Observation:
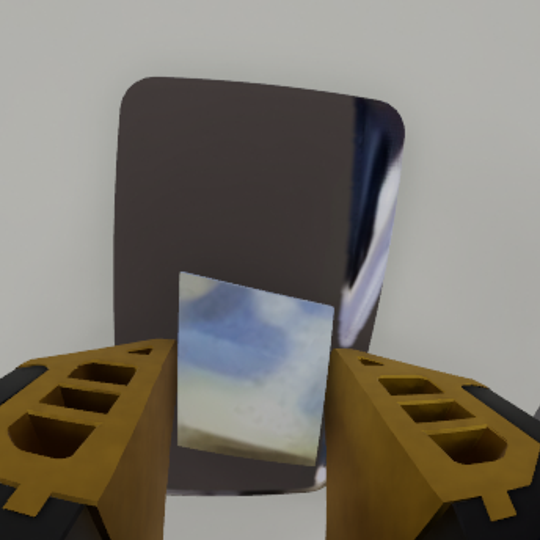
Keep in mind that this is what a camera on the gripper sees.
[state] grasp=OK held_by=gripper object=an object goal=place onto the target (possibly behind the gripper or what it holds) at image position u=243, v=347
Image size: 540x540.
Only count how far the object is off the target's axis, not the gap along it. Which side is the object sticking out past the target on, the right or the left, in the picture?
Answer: right

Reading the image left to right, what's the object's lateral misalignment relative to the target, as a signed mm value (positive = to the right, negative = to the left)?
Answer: +1.0 mm

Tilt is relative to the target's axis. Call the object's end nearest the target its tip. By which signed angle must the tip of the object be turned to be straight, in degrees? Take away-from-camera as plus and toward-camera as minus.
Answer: -19°
